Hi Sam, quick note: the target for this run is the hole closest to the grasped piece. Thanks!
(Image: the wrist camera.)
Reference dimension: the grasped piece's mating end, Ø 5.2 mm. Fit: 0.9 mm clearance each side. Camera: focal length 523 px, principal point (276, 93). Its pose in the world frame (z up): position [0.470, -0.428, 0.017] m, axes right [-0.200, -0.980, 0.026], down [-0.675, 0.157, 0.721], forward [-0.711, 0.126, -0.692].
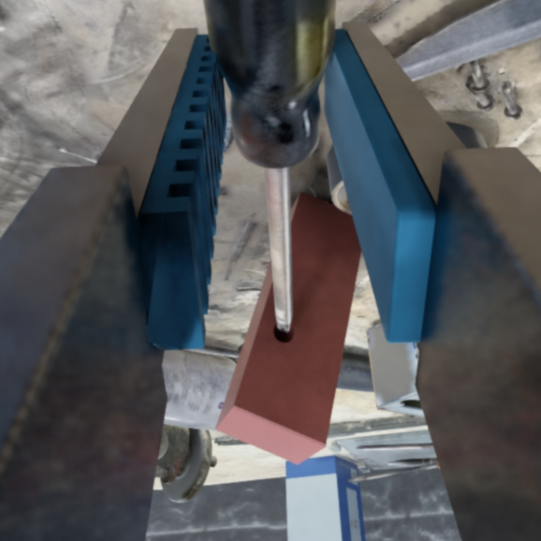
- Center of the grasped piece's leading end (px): (284, 329)
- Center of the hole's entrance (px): (283, 331)
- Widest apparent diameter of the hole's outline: 23 px
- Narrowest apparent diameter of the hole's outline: 20 px
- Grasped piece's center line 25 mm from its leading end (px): (283, 298)
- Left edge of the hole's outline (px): (273, 330)
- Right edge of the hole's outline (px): (294, 332)
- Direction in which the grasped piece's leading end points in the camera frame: [0.03, 0.69, 0.72]
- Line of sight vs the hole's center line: 25 deg
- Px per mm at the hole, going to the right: 2.9
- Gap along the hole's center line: 2 mm
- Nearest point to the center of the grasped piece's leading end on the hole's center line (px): (285, 329)
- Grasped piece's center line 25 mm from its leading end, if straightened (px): (308, 298)
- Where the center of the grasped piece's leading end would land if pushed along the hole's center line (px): (283, 332)
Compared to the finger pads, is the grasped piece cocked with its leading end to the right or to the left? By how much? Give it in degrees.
Right, 1 deg
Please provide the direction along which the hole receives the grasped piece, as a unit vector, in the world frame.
[-0.89, 0.45, 0.00]
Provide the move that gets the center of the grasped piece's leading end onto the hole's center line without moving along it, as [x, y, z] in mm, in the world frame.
[-0.1, -0.2, -0.3]
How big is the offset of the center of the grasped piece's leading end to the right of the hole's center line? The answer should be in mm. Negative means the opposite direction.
0
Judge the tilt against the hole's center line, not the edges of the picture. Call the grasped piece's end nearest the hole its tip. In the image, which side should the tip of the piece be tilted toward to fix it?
Left
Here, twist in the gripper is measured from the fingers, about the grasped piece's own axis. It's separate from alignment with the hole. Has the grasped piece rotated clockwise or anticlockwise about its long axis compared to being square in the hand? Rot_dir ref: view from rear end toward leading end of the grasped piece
Clockwise
